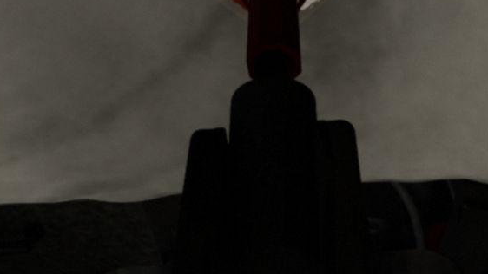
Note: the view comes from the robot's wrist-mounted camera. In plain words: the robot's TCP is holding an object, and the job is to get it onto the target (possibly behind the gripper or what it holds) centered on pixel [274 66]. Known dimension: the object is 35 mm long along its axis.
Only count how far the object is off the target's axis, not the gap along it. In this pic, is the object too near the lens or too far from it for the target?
Too near
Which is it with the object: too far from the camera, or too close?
Too close to the camera, 3.6 mm.
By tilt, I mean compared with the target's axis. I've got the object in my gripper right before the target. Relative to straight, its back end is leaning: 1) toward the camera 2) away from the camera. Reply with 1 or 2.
2
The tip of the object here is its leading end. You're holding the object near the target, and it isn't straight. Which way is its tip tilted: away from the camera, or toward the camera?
toward
